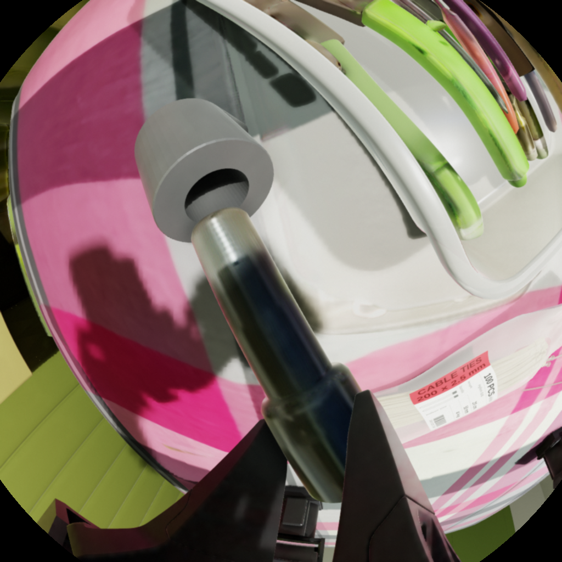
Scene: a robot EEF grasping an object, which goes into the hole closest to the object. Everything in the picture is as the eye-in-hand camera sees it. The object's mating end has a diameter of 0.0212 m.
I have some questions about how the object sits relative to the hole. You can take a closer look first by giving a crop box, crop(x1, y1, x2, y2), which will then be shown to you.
crop(150, 30, 480, 360)
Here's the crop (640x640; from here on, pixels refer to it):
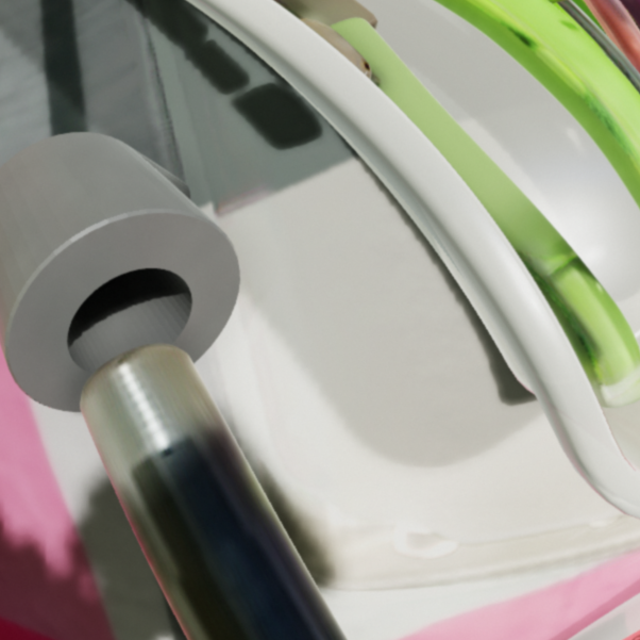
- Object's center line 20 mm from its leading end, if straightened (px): (187, 469)
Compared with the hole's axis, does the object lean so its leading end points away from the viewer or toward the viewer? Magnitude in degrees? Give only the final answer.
7.6 deg toward
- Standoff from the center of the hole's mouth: 2.9 mm
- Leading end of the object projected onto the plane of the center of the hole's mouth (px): (126, 368)
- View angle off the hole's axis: 47.7 deg
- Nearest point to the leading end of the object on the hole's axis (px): (139, 336)
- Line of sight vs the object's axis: 61.3 deg
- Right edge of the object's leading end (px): (186, 351)
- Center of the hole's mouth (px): (131, 325)
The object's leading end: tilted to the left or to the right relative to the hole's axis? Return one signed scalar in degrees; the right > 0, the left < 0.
4.8
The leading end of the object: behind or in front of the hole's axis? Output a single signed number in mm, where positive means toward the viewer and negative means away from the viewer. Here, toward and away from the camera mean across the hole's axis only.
-9.0
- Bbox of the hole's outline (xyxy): [67, 268, 192, 374]
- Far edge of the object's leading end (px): (148, 400)
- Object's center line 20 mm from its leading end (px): (181, 478)
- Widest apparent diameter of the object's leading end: 120 px
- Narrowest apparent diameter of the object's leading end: 57 px
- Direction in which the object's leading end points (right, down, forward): [-0.47, -0.87, 0.17]
